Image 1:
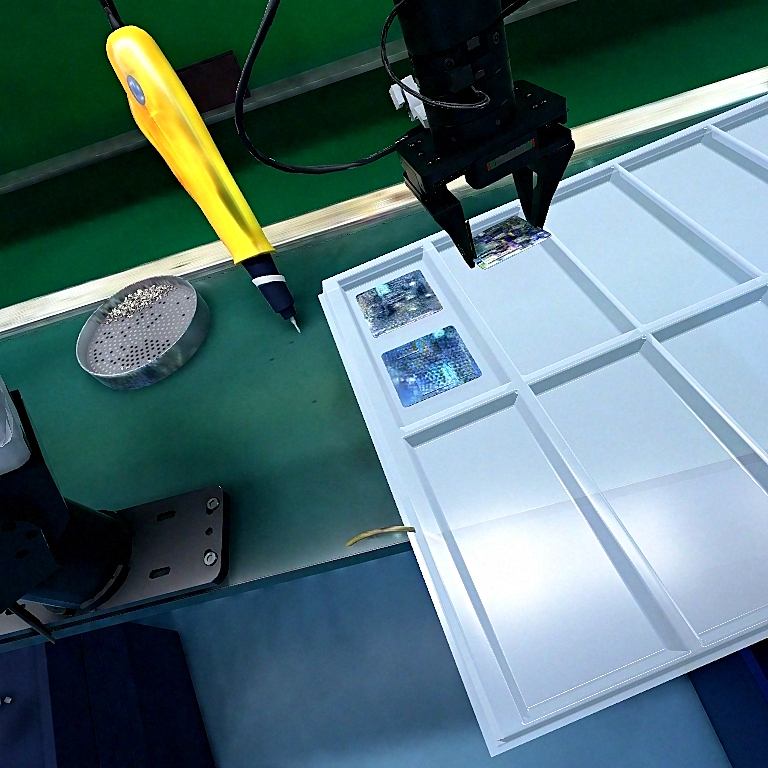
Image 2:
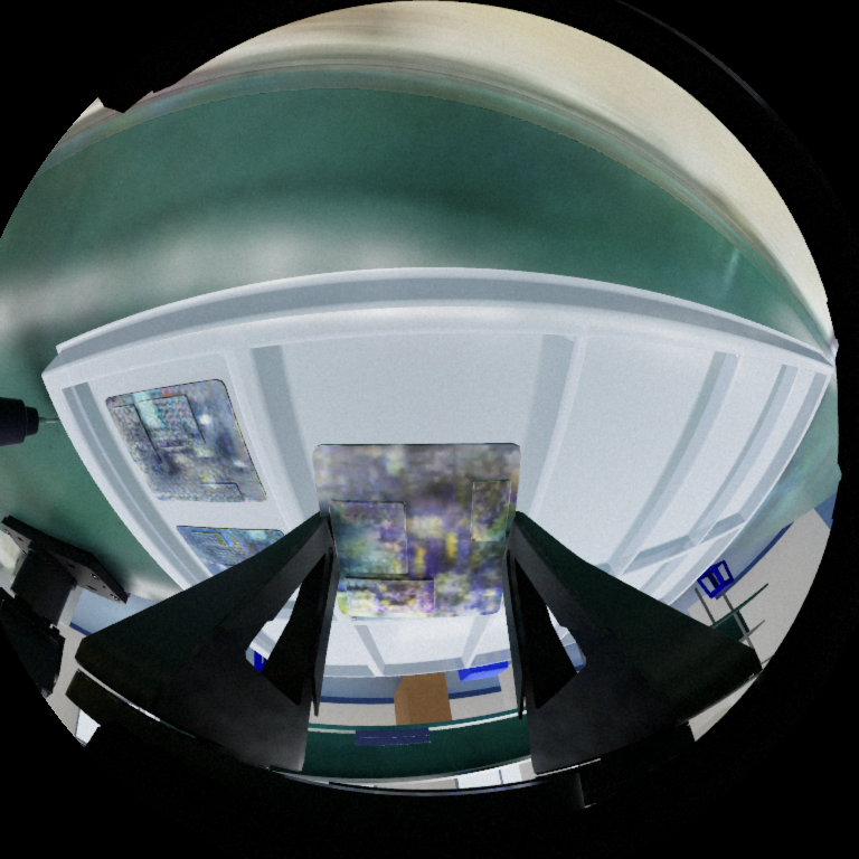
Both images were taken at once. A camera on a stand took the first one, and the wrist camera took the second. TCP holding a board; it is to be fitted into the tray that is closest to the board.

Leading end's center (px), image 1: [500, 241]
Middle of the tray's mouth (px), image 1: [520, 278]
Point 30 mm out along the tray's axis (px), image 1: [521, 250]
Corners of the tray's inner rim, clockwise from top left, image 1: [430, 241], [519, 204], [638, 327], [522, 377]
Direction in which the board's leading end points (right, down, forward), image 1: [0.40, 0.72, 0.56]
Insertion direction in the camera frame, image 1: [0.22, 0.54, 0.81]
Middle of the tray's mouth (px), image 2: [422, 542]
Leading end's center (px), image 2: [418, 545]
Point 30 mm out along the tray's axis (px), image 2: [431, 607]
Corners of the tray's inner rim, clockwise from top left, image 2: [248, 347], [579, 335], [494, 608], [350, 622]
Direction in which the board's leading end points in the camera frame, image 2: [-0.02, -0.27, 0.96]
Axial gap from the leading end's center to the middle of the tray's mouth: 20.7 mm
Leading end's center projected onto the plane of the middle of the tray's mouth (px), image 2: [412, 497]
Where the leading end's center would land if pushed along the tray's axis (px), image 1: [501, 260]

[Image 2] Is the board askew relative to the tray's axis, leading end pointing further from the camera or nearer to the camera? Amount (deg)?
19.9° further

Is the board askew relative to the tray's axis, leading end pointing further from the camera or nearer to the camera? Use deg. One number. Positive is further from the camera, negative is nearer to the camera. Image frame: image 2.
19.9

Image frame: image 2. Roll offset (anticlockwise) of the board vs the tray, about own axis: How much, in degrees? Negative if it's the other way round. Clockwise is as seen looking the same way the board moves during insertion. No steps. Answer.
-0.9

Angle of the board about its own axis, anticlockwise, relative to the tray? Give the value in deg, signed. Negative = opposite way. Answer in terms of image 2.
-0.9

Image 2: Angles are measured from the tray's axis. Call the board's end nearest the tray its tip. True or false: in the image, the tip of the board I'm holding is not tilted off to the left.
True

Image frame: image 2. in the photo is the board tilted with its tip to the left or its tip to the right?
right

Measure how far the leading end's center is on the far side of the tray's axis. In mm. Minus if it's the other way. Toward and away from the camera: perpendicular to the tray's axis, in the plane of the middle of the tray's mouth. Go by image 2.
-28.1

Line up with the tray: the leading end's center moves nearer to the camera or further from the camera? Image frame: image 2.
Further

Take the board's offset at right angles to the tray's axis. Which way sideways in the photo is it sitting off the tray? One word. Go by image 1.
left

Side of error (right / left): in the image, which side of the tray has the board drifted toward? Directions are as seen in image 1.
Left
